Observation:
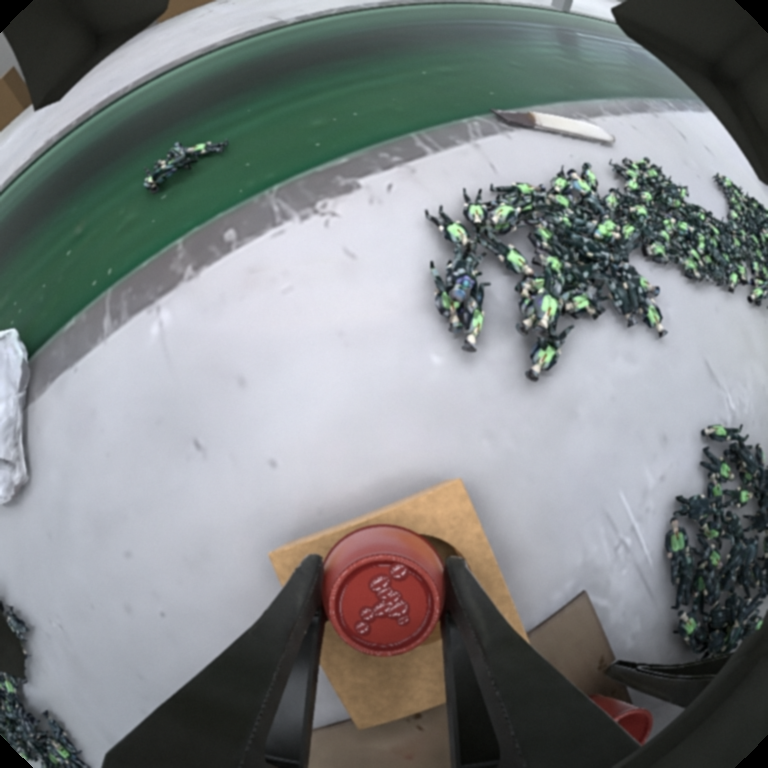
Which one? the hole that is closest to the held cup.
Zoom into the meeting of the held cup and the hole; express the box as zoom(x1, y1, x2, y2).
zoom(180, 418, 530, 768)
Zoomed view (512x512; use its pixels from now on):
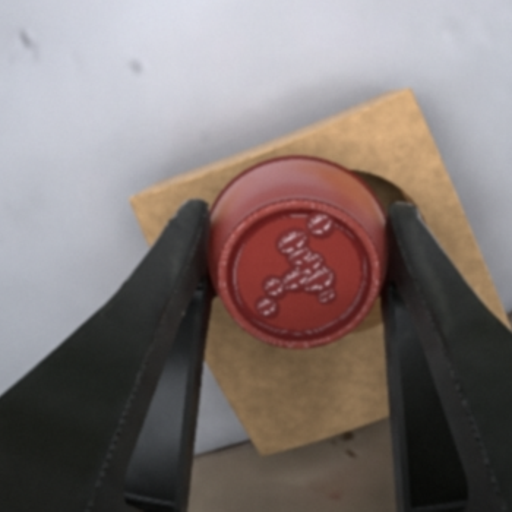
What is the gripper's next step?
Tilt the held cup's tail end 6° further from the camera, pivoting on its leading end. Shift the held cup 9 mm to the right and 6 mm further from the camera. Then slide it straight in.
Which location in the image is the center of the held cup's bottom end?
(297, 244)
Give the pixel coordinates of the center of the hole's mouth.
(340, 256)
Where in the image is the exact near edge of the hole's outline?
(325, 170)
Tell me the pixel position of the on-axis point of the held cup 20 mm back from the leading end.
(298, 262)
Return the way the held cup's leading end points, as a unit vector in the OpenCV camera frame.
[-0.01, 0.39, 0.92]
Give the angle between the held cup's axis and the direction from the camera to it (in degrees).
9°
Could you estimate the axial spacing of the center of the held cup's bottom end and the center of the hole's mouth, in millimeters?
5 mm
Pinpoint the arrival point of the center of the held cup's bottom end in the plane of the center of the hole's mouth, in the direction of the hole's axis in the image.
(296, 237)
